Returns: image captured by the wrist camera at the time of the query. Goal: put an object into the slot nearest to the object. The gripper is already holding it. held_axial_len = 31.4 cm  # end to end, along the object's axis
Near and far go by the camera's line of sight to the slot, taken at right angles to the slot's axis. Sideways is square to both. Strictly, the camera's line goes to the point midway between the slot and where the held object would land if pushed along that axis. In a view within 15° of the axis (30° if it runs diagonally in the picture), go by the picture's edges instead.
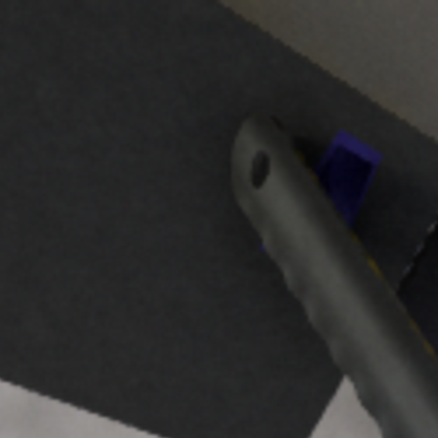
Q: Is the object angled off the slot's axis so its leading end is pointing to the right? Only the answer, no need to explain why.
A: no
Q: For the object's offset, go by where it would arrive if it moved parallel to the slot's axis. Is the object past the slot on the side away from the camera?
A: No
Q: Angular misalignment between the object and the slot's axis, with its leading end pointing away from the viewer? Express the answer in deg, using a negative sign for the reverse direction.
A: -3
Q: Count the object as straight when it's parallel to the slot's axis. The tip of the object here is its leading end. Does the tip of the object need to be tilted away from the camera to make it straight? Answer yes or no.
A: yes
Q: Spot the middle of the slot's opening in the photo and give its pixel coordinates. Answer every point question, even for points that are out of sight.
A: [333, 208]
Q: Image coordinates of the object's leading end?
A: [241, 136]
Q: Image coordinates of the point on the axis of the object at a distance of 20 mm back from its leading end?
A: [309, 242]
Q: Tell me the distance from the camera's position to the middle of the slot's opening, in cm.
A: 16.4 cm
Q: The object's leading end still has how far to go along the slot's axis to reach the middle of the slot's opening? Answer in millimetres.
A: 1 mm
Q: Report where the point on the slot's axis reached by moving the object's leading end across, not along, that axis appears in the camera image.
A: [333, 212]
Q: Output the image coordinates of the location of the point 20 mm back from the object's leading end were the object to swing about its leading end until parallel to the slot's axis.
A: [230, 211]
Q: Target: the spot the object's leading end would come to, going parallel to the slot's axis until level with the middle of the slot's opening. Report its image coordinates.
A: [242, 132]
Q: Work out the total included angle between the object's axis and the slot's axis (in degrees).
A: 17
